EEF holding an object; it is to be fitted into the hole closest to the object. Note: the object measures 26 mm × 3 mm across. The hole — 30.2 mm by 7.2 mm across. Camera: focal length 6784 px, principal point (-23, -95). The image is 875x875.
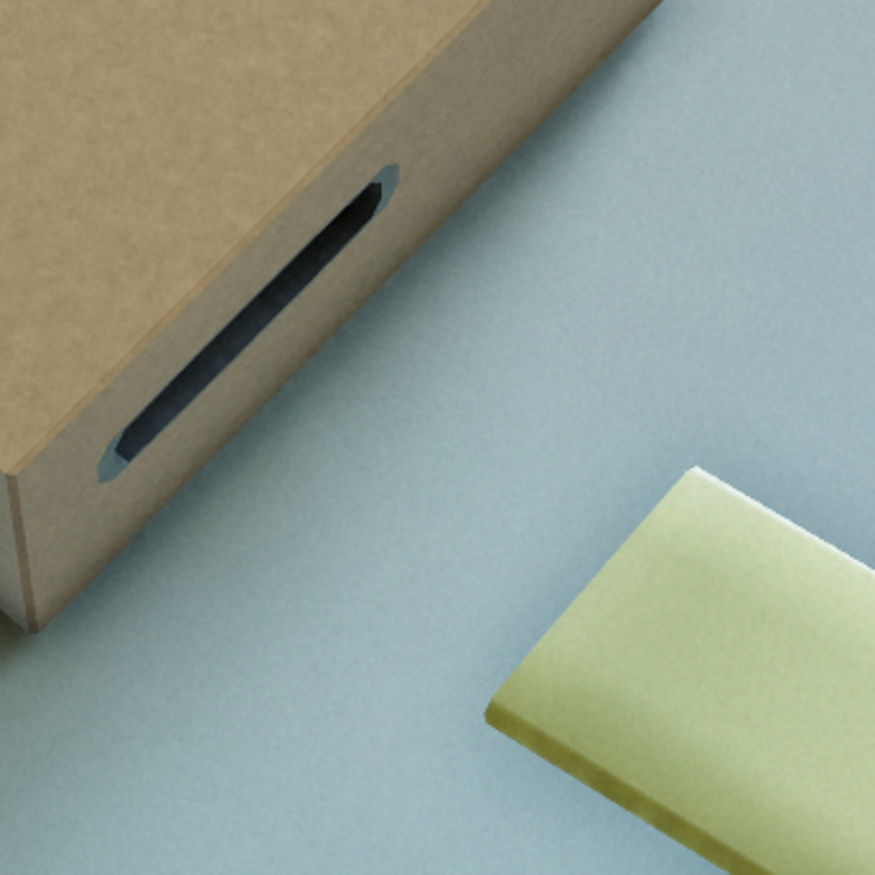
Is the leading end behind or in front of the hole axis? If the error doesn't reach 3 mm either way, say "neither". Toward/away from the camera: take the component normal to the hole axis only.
in front
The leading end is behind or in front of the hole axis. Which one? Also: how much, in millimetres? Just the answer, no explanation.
10.3 mm in front
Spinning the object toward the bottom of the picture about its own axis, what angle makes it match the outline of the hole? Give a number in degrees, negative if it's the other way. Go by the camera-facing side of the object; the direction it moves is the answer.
5.3
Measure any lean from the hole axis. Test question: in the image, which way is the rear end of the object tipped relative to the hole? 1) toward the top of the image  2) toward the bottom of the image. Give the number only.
1
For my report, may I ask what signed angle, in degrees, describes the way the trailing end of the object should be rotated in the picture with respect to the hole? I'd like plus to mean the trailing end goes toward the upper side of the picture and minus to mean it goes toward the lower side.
-8.2°
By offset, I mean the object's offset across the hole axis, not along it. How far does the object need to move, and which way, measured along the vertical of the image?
0.9 mm toward the bottom
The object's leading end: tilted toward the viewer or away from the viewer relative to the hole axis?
away
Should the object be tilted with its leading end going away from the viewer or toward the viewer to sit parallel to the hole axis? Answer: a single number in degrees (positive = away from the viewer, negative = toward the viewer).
-9.2
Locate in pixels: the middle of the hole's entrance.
(249, 322)
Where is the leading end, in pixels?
(591, 593)
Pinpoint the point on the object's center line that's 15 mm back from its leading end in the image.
(757, 693)
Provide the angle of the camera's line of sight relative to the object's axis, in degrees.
68.0
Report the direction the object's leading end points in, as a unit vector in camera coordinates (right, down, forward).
[-0.76, -0.43, 0.49]
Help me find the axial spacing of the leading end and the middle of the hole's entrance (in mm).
36.4
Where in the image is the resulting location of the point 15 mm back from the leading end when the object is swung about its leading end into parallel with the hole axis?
(747, 723)
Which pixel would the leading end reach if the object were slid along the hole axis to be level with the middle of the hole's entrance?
(227, 288)
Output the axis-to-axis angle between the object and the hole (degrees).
12.3
